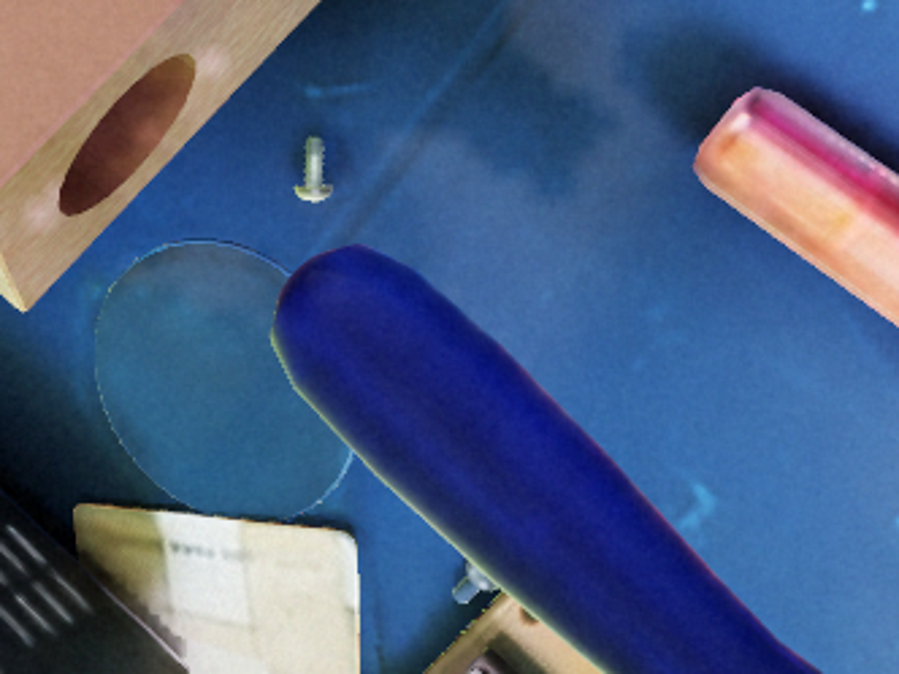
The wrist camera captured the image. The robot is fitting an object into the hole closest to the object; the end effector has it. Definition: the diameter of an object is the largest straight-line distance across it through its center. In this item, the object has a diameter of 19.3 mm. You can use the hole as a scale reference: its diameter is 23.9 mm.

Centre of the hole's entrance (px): [128, 135]
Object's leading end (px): [302, 277]
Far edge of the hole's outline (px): [150, 153]
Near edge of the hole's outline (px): [103, 115]
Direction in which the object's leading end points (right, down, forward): [-0.66, -0.64, 0.39]
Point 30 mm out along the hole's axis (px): [326, 298]
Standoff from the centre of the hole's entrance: 26.4 mm
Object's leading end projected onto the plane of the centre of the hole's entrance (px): [128, 135]
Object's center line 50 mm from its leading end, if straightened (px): [670, 580]
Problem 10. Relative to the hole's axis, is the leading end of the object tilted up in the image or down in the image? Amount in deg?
Up, 5°
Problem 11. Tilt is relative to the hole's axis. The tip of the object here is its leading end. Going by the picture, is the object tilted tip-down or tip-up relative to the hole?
tip-up
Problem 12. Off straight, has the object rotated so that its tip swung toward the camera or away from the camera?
Away from the camera
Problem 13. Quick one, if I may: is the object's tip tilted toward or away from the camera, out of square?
Away
